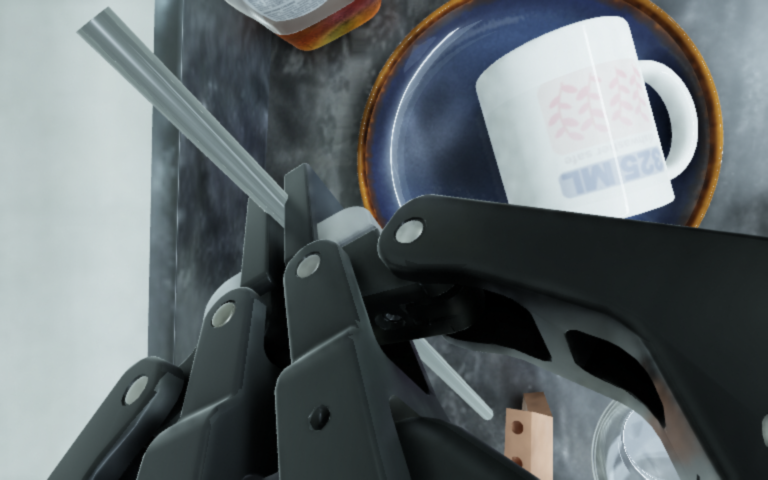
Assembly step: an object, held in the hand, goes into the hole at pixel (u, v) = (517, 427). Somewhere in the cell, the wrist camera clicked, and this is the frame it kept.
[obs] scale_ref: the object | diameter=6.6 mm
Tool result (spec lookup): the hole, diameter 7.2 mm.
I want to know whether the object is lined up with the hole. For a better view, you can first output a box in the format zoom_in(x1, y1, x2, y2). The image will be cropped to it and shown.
zoom_in(440, 380, 540, 480)
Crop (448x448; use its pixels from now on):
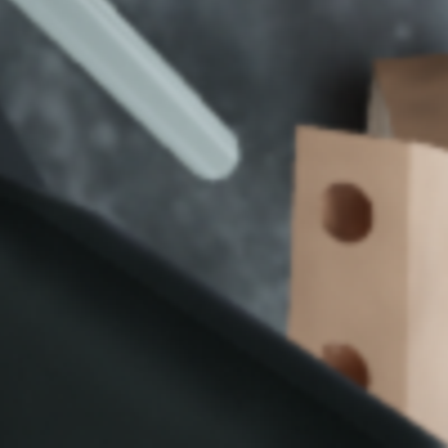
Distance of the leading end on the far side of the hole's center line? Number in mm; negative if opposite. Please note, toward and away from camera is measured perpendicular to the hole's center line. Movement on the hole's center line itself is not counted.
6
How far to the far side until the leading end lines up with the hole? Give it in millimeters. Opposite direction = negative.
-6
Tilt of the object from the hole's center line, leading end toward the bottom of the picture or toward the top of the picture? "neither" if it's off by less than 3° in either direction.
down
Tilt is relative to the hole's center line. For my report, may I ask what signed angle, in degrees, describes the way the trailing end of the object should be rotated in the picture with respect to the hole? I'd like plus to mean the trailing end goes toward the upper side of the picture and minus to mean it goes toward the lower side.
-12°
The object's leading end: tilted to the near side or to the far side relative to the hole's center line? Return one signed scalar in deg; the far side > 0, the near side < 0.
8
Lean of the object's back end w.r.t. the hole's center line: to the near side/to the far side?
near side
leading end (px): (211, 150)
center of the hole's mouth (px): (345, 212)
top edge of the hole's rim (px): (347, 182)
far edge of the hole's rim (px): (318, 207)
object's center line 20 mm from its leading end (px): (161, 101)
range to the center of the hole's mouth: 26.5 cm
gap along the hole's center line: 27 mm
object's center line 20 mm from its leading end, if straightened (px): (133, 134)
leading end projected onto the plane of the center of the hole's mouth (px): (302, 170)
